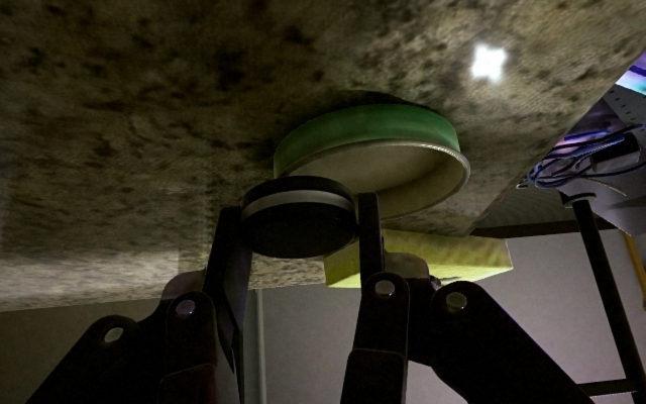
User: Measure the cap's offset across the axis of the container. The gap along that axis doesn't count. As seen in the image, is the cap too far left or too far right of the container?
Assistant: Too far left

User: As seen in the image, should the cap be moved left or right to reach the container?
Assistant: Right

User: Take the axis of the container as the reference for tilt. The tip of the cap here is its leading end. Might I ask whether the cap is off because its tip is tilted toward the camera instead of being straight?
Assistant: No

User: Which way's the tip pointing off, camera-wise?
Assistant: Away from the camera.

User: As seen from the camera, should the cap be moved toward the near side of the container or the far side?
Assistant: far

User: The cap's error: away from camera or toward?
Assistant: Toward the camera.

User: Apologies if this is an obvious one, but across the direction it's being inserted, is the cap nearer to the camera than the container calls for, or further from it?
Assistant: nearer
